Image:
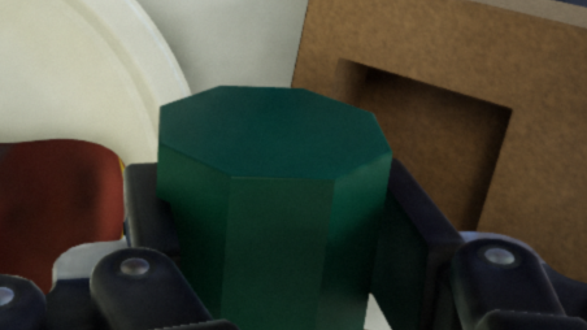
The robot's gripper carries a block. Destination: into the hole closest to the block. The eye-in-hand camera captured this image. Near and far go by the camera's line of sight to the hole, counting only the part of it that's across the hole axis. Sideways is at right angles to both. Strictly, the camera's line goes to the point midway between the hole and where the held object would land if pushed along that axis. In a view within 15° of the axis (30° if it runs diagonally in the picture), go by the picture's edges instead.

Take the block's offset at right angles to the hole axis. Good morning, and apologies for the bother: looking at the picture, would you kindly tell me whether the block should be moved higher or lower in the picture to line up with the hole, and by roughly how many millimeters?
Lower, by 1.8 mm
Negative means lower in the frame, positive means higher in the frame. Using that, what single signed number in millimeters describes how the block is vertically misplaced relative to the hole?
+1.8 mm
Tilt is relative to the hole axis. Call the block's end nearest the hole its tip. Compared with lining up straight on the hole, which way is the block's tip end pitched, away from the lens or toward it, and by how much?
Toward the lens, 11°
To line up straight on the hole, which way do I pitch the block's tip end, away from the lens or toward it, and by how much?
Away from the lens, 11°
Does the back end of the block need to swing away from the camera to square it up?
No
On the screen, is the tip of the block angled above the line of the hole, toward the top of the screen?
Yes
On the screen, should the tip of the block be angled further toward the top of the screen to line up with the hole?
No
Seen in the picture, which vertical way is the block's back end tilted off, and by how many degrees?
Down, 2°
